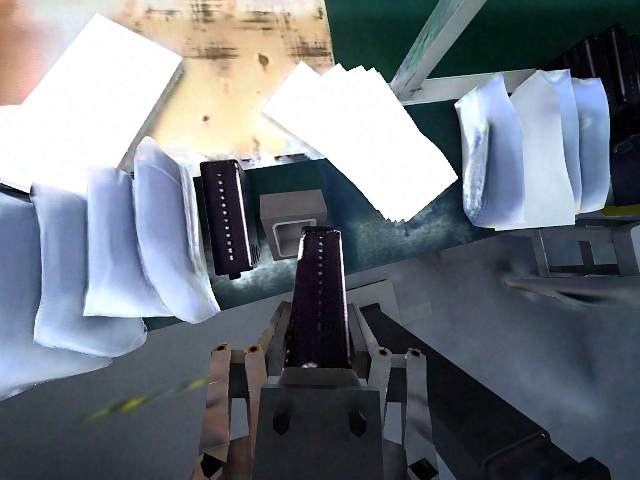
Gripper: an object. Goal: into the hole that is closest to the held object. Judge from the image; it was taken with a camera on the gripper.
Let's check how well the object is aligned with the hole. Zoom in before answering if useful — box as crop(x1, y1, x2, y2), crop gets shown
crop(220, 140, 460, 380)
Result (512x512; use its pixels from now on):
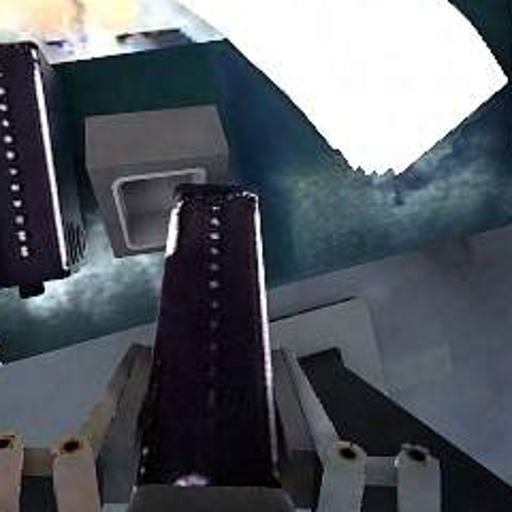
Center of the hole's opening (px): (162, 213)
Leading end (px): (213, 224)
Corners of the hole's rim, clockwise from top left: (115, 182), (201, 171), (199, 237), (130, 247)
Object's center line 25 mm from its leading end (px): (213, 255)
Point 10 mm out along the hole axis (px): (164, 226)
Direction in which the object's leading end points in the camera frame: [0.02, -0.71, 0.71]
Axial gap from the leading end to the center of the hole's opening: 12.9 mm
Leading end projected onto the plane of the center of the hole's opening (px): (209, 208)
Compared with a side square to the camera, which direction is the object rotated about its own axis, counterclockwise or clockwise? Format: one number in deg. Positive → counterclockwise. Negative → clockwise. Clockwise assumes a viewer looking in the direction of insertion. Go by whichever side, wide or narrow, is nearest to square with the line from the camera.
-0.5
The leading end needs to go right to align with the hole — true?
No
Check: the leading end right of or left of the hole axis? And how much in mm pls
30.8 mm right
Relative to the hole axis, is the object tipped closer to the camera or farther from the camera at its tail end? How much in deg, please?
11.4° closer
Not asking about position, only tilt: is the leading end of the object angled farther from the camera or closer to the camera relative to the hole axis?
Farther
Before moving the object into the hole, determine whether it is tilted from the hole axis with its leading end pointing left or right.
Right
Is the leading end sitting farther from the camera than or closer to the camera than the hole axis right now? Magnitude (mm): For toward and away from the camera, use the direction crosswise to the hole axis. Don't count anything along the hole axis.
Hard to tell from this view: probably between 2.0 mm closer and 9.0 mm farther. I'd look again from closer, or from another side.
